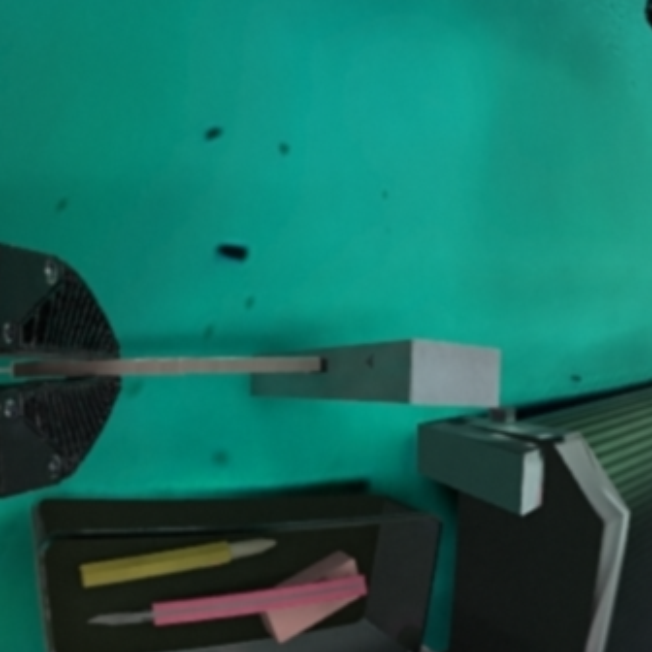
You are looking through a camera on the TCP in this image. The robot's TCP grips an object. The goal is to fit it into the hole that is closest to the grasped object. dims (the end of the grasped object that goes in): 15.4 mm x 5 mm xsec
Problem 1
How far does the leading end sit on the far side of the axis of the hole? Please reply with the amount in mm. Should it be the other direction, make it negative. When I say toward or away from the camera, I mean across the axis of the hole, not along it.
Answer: -3
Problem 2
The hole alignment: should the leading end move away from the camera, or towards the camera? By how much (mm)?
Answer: Away, 3 mm
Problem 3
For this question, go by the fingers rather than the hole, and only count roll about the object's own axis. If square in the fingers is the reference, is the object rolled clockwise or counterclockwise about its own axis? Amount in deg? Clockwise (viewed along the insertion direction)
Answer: Clockwise, 2°
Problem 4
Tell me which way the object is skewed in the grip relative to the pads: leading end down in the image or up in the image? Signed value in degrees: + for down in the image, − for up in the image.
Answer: 0
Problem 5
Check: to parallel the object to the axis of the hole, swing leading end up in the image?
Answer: No
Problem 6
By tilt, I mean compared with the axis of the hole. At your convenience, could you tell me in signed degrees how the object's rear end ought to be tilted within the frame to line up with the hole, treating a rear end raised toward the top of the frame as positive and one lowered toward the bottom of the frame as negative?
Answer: +4°
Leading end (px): [312, 364]
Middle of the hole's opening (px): [316, 364]
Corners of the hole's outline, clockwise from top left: [305, 356], [327, 354], [327, 372], [305, 373]
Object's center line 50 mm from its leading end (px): [186, 365]
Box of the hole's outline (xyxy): [305, 354, 327, 373]
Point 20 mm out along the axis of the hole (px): [269, 361]
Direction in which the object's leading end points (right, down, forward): [0.90, -0.03, 0.44]
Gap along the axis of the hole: 3 mm
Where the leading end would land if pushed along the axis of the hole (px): [319, 364]
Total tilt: 4°
